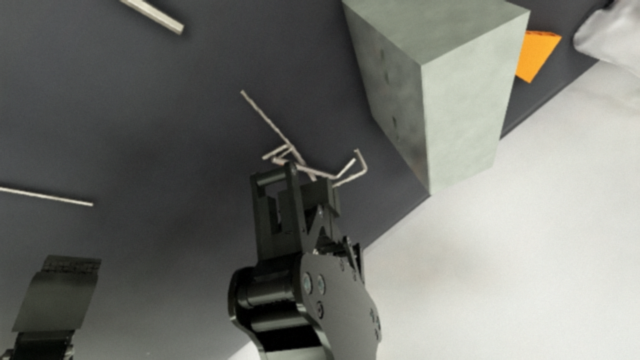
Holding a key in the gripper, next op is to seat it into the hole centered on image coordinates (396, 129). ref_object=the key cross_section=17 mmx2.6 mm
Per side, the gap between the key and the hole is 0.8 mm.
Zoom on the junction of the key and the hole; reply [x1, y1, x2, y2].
[270, 70, 440, 240]
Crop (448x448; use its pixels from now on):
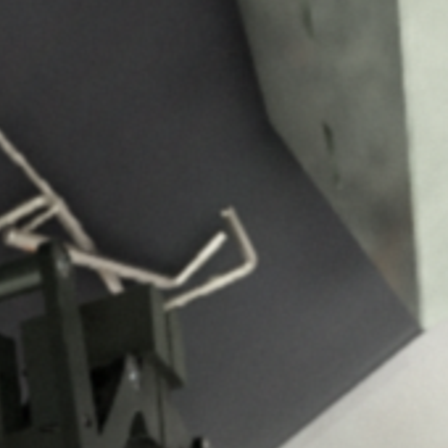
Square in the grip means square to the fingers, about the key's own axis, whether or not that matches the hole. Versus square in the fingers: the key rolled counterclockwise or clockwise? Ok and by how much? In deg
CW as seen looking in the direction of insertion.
counterclockwise, 8 deg
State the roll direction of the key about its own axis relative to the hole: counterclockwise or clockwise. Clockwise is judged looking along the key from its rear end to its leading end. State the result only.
counterclockwise
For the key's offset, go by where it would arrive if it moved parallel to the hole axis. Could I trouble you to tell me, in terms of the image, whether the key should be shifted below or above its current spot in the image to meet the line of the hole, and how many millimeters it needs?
Above, 6.5 mm
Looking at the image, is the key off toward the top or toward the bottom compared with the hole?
It's off toward the bottom of the image.
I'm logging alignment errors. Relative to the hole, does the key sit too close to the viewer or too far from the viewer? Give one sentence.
It sits too close to the viewer.
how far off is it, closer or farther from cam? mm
closer, 12.7 mm
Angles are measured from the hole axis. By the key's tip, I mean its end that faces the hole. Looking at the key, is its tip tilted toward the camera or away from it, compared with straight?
toward
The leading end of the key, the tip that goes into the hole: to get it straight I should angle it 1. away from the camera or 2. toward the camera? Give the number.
1
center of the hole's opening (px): [332, 157]
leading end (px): [245, 235]
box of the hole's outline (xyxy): [321, 119, 342, 192]
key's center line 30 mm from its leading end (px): [110, 301]
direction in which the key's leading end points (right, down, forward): [0.88, -0.43, -0.18]
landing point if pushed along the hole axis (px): [361, 179]
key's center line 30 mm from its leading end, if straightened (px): [108, 302]
